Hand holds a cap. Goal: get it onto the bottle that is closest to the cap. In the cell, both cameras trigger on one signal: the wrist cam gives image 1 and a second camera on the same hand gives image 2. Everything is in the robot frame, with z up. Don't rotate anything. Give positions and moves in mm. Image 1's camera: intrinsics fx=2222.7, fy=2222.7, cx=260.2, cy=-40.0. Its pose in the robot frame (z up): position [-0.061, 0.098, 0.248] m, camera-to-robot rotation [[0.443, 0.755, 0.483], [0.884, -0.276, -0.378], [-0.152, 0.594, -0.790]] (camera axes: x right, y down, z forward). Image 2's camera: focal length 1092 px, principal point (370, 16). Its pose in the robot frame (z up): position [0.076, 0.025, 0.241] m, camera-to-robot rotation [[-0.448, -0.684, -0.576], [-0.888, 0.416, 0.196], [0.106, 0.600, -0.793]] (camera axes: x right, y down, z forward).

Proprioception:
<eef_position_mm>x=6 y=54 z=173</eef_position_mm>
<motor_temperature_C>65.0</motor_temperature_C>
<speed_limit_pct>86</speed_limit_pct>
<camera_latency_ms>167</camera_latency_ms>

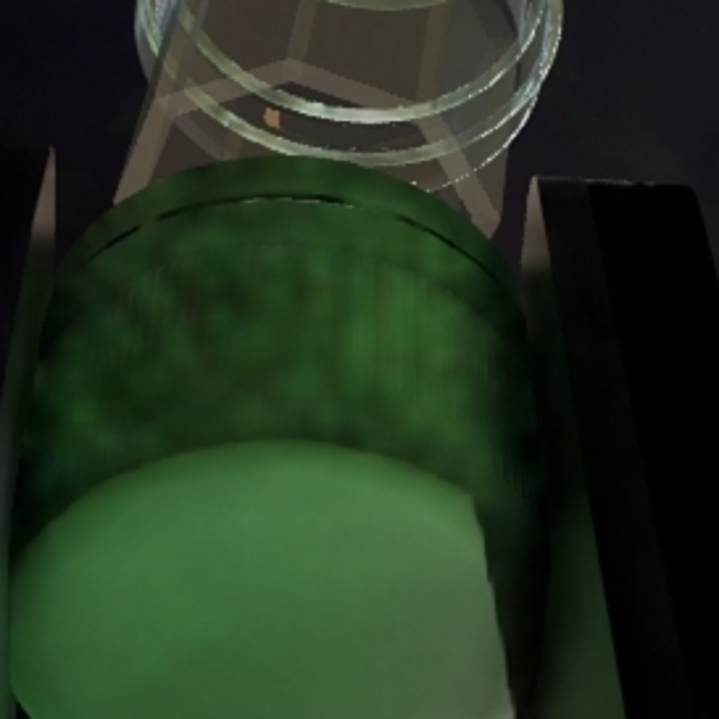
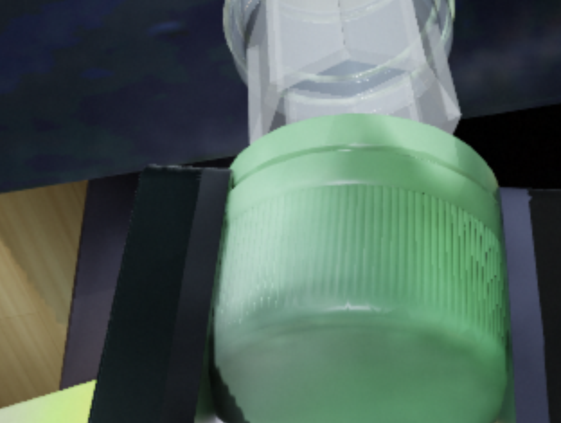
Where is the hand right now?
x=6 y=54 z=173
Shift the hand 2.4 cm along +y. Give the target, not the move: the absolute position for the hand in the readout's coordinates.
x=6 y=78 z=173
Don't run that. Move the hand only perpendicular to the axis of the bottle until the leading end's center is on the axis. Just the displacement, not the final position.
x=-1 y=0 z=0
